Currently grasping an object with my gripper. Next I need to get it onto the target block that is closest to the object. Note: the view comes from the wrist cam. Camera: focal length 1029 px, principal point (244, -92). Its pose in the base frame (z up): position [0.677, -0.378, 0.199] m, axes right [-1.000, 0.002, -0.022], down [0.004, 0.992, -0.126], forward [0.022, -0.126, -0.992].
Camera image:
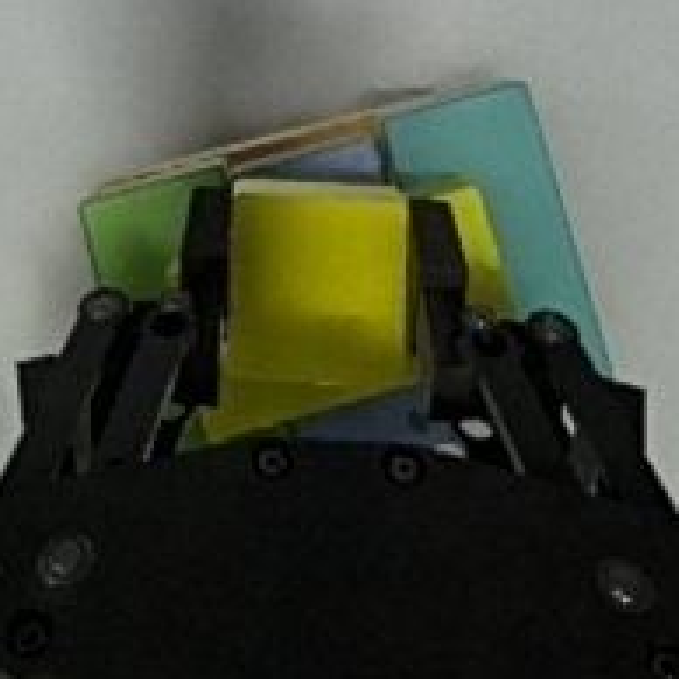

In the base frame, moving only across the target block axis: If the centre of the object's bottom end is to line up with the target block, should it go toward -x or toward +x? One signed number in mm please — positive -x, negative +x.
+6
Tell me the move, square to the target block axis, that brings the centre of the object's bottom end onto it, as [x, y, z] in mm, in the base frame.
[-5.7, 8.4, 0.0]
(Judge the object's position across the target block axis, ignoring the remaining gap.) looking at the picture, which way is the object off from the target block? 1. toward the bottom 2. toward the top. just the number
2
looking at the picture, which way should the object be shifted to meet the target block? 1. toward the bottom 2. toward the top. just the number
1
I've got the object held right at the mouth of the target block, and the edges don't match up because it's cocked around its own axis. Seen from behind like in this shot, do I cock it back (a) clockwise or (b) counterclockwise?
b
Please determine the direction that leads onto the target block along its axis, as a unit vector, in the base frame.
[0.00, 0.00, -1.00]
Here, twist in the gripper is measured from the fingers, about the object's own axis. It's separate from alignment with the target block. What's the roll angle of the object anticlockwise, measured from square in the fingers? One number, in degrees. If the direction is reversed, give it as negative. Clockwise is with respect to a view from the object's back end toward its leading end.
-1
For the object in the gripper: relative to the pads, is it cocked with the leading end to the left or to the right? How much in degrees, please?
0°
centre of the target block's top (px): (344, 312)
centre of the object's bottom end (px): (313, 267)
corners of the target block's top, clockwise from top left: (163, 273), (477, 183), (529, 351), (208, 445)
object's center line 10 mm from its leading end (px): (316, 282)
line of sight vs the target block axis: 15°
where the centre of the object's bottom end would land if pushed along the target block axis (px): (313, 264)
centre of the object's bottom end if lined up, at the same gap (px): (345, 316)
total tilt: 2°
